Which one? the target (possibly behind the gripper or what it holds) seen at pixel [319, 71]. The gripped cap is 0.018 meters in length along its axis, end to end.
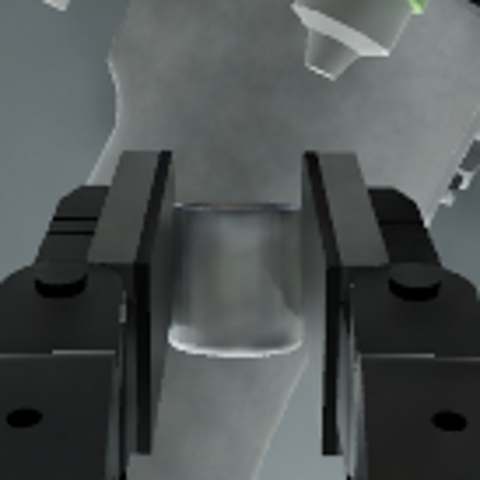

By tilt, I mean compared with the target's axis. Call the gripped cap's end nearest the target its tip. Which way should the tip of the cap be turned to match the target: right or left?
Right
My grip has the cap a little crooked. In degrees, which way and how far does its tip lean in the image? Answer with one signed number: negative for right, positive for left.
27°
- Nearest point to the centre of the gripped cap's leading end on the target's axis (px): x=248, y=210
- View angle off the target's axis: 85°
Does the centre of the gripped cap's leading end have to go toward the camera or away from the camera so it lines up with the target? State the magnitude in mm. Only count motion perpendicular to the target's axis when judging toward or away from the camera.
Hard to tell from this view: somewhere between 13 mm toward and 12 mm away. A closer look or another angle would help.
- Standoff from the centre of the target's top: 21 mm
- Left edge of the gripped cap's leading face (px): x=170, y=204
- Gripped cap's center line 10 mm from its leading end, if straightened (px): x=202, y=272
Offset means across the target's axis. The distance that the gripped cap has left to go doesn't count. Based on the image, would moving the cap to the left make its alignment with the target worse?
Yes
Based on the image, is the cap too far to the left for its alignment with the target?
Yes
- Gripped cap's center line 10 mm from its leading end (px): x=236, y=281
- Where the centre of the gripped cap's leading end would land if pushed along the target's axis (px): x=309, y=64
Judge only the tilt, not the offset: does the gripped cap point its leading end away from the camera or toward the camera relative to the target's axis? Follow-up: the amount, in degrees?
Toward, 1°
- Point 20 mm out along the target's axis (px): x=253, y=201
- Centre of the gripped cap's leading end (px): x=237, y=205
